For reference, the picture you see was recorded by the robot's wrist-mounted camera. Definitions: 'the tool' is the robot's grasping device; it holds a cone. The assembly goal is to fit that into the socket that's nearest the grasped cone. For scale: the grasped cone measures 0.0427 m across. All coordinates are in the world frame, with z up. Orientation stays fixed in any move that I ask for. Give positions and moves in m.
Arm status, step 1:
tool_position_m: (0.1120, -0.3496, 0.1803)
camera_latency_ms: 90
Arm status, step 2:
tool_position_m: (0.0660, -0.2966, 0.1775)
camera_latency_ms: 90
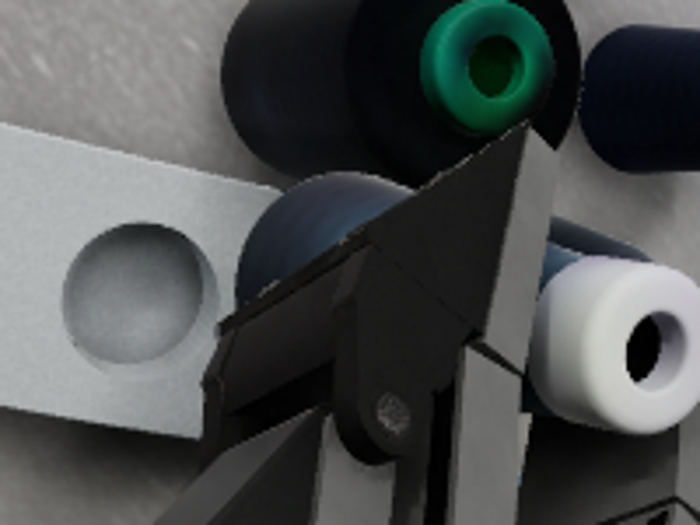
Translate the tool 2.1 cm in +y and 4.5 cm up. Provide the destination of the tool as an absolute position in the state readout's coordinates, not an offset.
(0.0660, -0.2756, 0.2225)

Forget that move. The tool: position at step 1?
(0.1120, -0.3496, 0.1803)
